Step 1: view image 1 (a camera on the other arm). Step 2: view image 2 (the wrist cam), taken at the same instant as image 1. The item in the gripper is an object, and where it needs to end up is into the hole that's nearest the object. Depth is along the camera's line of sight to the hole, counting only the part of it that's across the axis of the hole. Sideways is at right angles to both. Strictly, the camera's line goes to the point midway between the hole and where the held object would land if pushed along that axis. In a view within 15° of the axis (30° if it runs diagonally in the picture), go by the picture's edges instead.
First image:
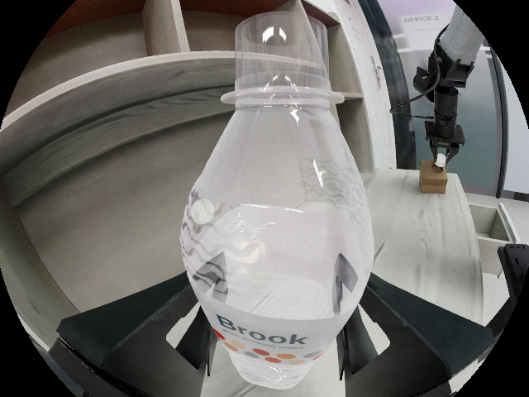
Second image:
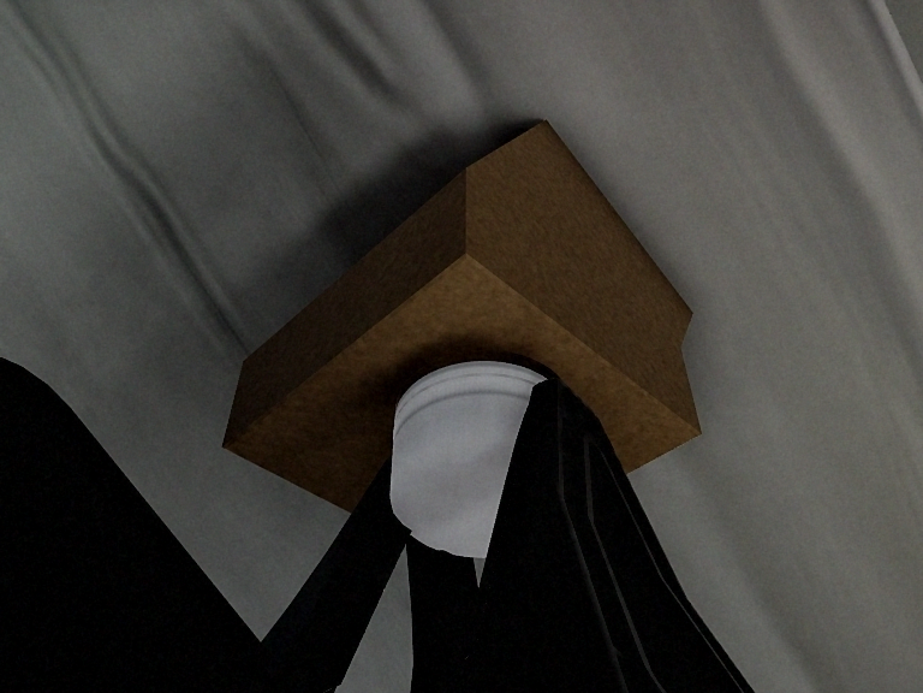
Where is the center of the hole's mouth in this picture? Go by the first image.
(437, 168)
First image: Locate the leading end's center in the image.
(439, 162)
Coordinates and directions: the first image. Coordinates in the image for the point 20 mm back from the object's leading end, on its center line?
(440, 157)
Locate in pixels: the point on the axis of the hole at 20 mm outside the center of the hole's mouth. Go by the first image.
(438, 162)
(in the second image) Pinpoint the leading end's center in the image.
(482, 420)
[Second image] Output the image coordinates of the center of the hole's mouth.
(483, 411)
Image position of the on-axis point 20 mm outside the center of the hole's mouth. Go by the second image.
(485, 492)
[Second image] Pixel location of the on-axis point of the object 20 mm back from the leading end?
(484, 512)
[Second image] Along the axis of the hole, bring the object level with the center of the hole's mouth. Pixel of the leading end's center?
(481, 372)
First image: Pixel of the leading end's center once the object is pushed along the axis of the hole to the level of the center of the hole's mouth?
(439, 166)
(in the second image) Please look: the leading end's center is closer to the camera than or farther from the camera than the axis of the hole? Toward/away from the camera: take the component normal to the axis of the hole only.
closer
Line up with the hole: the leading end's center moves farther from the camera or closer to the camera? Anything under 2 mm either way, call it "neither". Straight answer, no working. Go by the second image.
farther
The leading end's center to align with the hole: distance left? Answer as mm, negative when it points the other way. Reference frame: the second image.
-0.3
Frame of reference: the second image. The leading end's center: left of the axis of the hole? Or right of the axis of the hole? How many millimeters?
left, 0.3 mm
